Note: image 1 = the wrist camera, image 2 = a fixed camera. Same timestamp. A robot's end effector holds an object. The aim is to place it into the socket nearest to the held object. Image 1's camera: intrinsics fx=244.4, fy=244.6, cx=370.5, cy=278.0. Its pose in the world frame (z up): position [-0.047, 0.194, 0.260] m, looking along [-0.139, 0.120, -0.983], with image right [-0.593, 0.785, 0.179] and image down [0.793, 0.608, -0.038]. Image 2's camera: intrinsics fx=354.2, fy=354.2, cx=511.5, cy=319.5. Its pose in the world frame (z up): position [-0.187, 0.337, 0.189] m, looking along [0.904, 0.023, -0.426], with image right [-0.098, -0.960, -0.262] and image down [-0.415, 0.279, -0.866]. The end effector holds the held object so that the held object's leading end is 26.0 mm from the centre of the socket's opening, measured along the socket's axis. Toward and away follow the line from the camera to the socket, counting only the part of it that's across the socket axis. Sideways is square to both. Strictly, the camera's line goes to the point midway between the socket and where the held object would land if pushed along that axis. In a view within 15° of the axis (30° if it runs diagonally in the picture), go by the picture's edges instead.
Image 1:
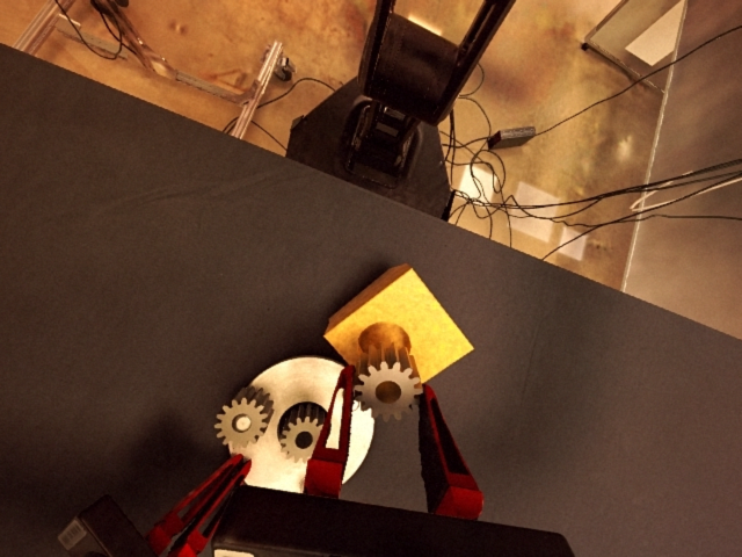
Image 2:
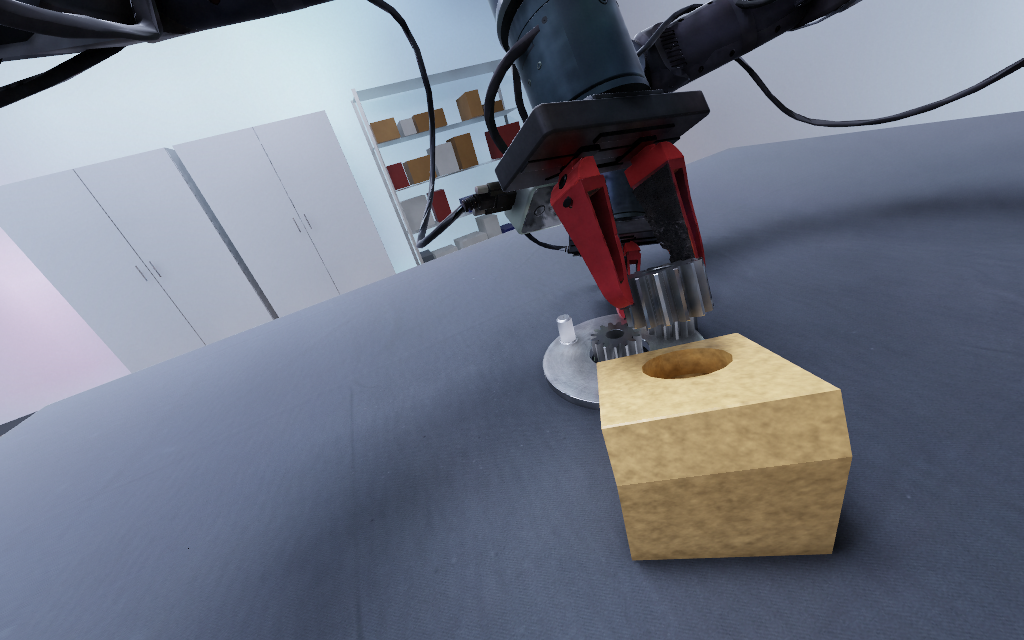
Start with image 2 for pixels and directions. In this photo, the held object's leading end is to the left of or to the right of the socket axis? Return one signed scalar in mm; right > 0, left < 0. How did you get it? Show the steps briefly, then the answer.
Leading end at (668, 316), socket at (684, 362)
Gap along the axis ≈ 26.0 mm
Pushed straight in, it lands at (679, 362)
Its miss has a component of 5.1 px left
Scale that way ≈ 2.07 px/mm
Offset = 5.1 / 2.07 = 2.5 mm
Final answer: -2.5
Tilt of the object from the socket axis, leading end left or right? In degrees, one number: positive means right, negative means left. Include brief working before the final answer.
Leading end at (668, 316)
20 mm back along its center line: (659, 279)
If it were straight, that would be at (660, 279)
The difference has a component of 0.5 px left
At about 2.11 px/mm, that's 0.5 / 2.11 = 0.2 mm
Its tail end leans asin(0.2 / 20) = 1° that way, so its leading end points right
Final answer: +1
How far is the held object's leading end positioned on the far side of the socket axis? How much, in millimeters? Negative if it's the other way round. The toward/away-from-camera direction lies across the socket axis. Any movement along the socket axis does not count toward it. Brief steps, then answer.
Image 2: leading end at (668, 316), socket at (684, 362)
Image 1: leading end at (386, 368), socket at (384, 347)
Let g be the gap along the axis, d the offset away from image 2's camera, and s the offset to the right in image 2
s ≈ -2.5 mm
In image 2 it looks 24.8 mm out along the axis: 0.94 g + 0.34 d = 24.8
In image 1 it looks 0.2 mm across the axis (right is positive): -0.91 d - 0.41 s = 0.2
Solving: g = 26.1 mm, d = 0.9 mm
Final answer: +0.9
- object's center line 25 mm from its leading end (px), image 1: (388, 392)
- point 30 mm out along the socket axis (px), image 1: (385, 368)
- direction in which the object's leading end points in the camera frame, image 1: [0.01, -0.22, 0.98]
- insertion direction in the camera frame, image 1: [0.01, -0.21, 0.98]
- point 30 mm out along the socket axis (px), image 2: (672, 308)
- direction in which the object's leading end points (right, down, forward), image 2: [0.29, 0.95, 0.12]
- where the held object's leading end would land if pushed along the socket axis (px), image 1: (384, 349)
